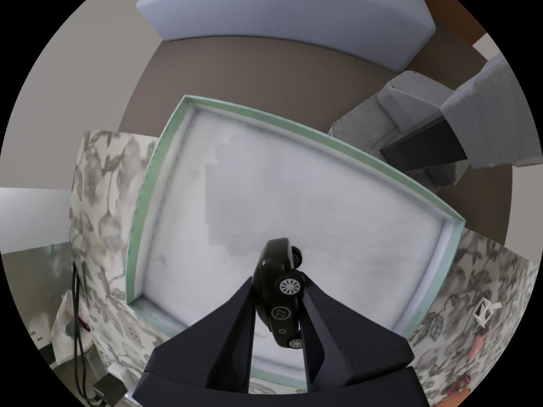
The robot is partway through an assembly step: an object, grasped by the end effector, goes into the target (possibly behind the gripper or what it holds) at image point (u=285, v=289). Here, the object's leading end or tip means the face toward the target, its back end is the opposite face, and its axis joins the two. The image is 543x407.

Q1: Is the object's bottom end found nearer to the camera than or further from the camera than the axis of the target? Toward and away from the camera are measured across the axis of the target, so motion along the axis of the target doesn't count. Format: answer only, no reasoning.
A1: Nearer
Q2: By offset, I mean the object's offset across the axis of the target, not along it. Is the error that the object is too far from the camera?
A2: No
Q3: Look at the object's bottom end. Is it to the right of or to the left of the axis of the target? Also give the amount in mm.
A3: Right, 2.4 mm
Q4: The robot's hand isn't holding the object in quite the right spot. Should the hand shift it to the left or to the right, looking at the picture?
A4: It should shift it to the left.
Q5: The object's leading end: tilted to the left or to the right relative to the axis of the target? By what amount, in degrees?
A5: Right, 1°
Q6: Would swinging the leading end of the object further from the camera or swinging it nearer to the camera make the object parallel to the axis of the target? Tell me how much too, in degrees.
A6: Further, 11°
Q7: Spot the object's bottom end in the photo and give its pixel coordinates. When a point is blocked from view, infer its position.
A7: [289, 285]
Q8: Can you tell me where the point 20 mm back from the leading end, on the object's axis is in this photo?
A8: [288, 305]
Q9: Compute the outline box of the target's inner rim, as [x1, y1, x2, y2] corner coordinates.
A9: [123, 94, 465, 393]
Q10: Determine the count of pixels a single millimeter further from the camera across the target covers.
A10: 1.1
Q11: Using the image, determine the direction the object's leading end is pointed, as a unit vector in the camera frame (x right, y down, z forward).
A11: [0.09, -0.21, 0.97]
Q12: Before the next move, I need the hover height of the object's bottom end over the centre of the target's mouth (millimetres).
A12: 20.0 mm
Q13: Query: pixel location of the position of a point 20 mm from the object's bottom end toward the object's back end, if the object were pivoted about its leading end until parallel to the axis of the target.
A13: [289, 300]
